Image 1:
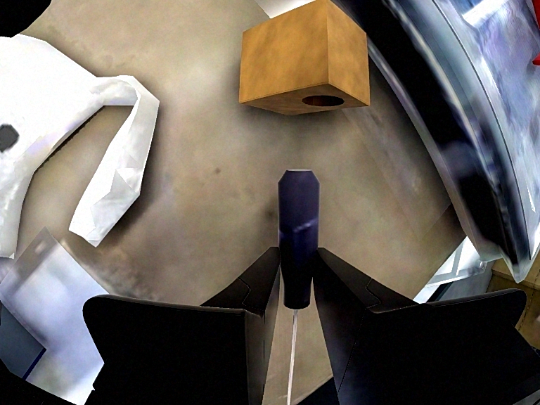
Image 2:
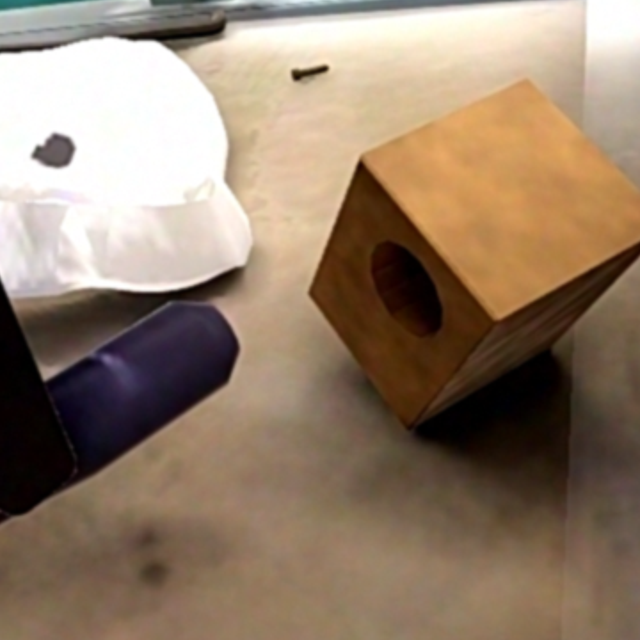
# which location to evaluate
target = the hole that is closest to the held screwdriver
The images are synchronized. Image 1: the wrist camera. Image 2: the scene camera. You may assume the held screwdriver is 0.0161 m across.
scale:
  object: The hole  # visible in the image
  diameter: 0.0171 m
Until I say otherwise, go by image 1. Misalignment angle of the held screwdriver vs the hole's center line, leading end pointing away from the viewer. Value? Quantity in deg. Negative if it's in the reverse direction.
-6
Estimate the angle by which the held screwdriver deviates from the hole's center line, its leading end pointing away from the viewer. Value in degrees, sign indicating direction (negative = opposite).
-6
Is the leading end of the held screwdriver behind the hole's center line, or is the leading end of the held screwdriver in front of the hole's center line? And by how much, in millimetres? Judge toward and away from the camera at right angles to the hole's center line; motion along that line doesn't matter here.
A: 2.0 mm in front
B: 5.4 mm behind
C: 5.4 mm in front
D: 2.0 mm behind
C
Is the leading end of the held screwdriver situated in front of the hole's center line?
Yes
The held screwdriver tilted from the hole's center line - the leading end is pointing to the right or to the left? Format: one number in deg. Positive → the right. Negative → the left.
-1
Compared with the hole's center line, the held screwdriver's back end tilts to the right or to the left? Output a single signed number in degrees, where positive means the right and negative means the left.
1
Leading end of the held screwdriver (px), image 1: (299, 169)
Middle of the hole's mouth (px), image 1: (323, 101)
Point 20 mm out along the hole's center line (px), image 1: (322, 150)
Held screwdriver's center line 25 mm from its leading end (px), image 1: (298, 234)
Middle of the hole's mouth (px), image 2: (404, 290)
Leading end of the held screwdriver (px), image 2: (221, 328)
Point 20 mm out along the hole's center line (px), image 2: (300, 344)
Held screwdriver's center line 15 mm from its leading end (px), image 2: (143, 380)
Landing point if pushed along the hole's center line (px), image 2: (363, 257)
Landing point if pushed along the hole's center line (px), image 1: (300, 97)
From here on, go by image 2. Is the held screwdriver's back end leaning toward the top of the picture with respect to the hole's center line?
No
